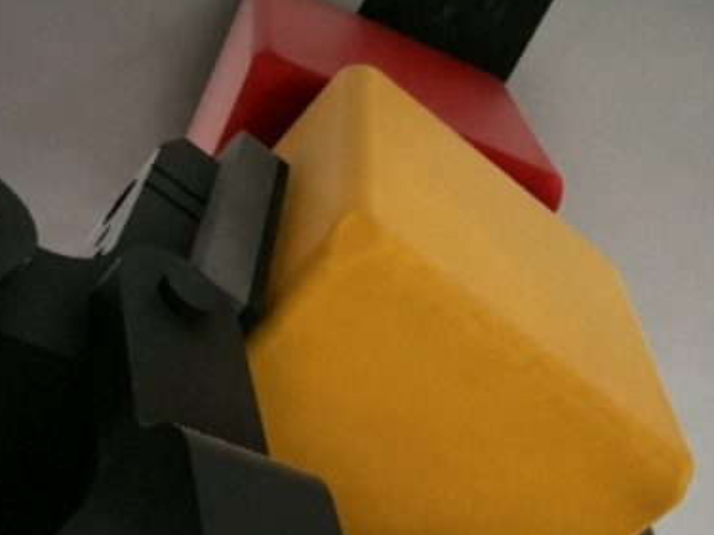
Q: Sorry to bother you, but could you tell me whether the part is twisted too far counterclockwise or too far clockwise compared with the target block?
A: Clockwise
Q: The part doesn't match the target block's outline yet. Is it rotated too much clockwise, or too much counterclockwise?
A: It's rotated too much clockwise.
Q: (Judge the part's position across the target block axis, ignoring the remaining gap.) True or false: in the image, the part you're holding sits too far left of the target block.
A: False
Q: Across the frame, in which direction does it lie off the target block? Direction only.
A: right
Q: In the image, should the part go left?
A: Yes
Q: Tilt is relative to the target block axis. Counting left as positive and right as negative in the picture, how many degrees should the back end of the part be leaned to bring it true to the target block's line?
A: -5°
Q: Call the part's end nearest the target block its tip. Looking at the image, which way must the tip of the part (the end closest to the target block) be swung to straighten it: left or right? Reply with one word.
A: left
